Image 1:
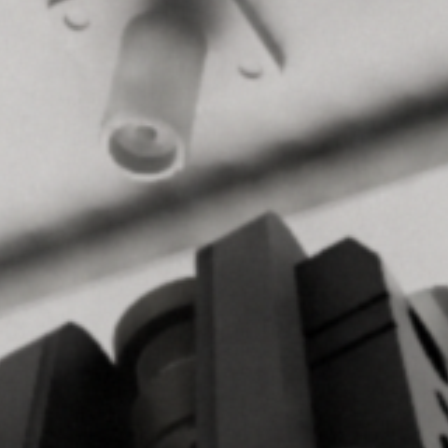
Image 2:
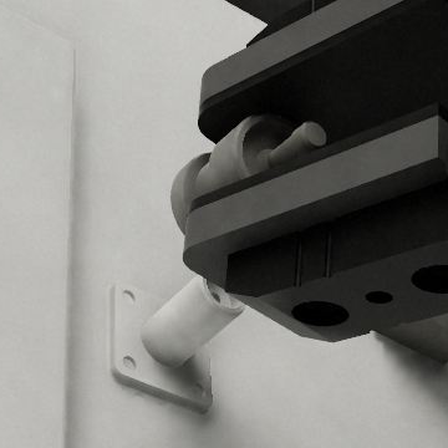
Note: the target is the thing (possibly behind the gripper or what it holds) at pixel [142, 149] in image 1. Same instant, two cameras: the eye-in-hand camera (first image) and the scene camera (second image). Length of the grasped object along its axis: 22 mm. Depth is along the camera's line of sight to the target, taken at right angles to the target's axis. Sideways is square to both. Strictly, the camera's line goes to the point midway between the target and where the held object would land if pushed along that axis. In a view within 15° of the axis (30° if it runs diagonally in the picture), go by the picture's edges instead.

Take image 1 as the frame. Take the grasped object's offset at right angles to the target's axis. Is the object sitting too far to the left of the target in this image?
No
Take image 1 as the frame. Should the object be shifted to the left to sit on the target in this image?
Yes
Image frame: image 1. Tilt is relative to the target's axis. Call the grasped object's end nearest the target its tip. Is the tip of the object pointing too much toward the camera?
No
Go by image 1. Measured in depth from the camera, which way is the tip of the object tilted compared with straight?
Away from the camera
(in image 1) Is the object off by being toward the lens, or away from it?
Away from the lens, 8 mm.
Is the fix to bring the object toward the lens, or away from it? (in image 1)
Toward the lens, 8 mm.
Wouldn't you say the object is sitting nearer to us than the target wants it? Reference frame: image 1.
No
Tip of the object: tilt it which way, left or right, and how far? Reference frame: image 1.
15° to the right
